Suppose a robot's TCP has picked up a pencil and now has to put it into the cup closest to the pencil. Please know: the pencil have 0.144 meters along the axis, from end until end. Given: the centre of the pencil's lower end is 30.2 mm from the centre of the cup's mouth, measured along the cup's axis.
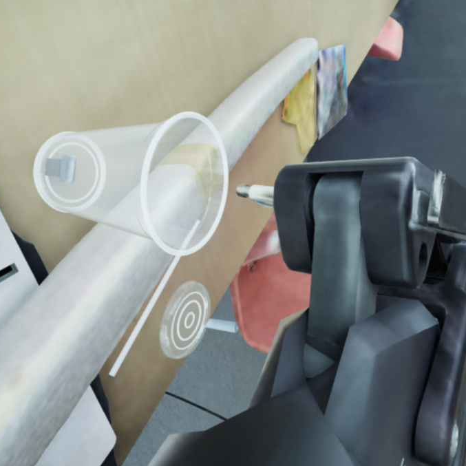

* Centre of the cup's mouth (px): [194, 185]
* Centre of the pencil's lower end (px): [239, 190]
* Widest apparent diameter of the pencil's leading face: 13 px
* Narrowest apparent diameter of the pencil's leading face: 9 px
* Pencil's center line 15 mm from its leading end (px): [257, 192]
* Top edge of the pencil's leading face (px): [240, 183]
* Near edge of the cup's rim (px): [149, 180]
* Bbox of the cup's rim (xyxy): [148, 117, 226, 250]
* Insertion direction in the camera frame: [-0.89, -0.11, 0.44]
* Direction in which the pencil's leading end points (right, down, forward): [-0.73, -0.13, 0.67]
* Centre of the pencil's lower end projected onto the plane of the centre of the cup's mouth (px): [200, 186]
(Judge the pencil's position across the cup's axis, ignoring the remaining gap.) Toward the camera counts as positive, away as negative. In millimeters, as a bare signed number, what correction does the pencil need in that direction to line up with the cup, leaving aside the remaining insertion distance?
7.4
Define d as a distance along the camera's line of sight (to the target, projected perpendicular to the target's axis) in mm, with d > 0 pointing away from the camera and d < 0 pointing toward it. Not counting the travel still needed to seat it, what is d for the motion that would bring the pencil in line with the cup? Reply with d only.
-7.4
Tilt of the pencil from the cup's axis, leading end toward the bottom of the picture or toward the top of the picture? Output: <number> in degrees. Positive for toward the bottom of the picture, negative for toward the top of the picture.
-1
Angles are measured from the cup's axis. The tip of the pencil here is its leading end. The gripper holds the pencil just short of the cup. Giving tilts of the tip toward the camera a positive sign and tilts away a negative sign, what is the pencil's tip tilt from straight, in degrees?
-16°
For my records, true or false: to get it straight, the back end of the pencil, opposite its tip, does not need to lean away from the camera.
False
